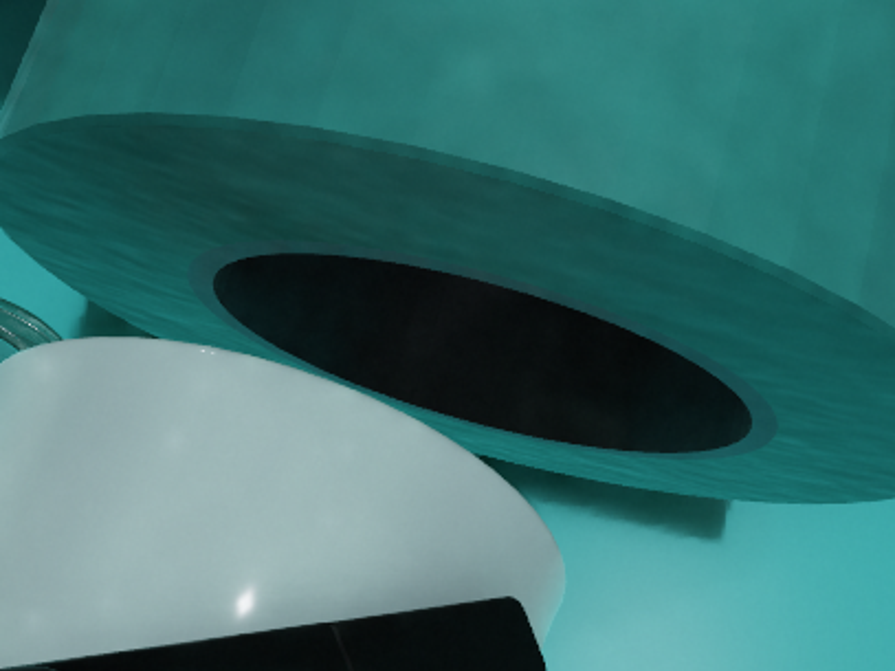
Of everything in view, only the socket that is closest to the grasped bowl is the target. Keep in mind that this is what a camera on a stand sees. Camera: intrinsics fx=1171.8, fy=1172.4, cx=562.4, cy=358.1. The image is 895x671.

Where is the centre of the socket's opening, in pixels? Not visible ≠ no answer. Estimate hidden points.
(482, 369)
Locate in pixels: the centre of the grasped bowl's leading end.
(275, 517)
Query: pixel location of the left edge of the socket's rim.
(213, 291)
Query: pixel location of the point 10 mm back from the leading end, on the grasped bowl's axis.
(249, 582)
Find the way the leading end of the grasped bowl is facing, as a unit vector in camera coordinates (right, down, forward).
[0.20, -0.80, 0.57]
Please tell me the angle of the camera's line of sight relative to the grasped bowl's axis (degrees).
67
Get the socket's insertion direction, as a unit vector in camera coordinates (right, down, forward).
[0.24, -0.93, 0.27]
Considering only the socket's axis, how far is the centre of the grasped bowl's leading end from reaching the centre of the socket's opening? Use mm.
31 mm
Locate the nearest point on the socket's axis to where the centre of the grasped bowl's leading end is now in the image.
(428, 564)
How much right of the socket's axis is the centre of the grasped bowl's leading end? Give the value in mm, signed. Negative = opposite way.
-23
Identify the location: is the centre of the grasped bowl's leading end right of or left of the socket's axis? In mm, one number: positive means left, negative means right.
23
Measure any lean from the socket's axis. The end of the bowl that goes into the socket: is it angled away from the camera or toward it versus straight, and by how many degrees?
Away from the camera, 19°
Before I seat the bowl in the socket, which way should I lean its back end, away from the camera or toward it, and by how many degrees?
Away from the camera, by 19 degrees.
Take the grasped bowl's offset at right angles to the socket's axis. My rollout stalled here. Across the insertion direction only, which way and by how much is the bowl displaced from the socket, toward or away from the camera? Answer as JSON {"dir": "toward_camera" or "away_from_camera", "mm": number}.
{"dir": "toward_camera", "mm": 9}
